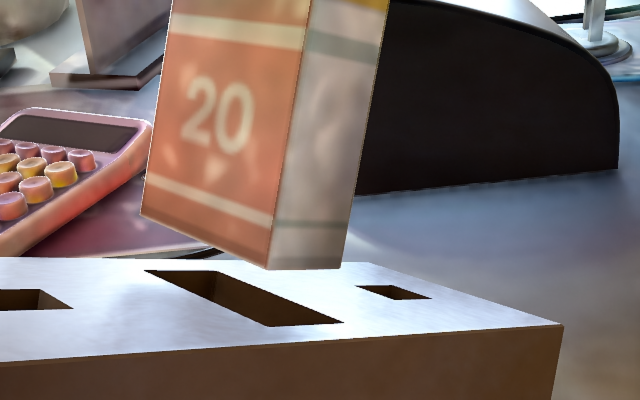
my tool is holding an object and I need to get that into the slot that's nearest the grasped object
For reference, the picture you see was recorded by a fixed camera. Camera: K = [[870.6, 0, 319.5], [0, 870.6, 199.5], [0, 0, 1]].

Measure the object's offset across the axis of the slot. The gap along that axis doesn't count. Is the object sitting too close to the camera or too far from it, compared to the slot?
Too close

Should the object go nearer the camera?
No

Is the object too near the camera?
Yes

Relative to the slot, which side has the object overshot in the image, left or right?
Left

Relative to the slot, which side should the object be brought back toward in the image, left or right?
Right

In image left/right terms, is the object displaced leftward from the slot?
Yes

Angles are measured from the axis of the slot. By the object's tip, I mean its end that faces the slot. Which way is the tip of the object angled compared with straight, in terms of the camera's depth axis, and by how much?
Away from the camera, 2°

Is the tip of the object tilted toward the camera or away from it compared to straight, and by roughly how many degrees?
Away from the camera, 2°

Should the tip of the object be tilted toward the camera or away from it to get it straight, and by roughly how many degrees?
Toward the camera, 2°
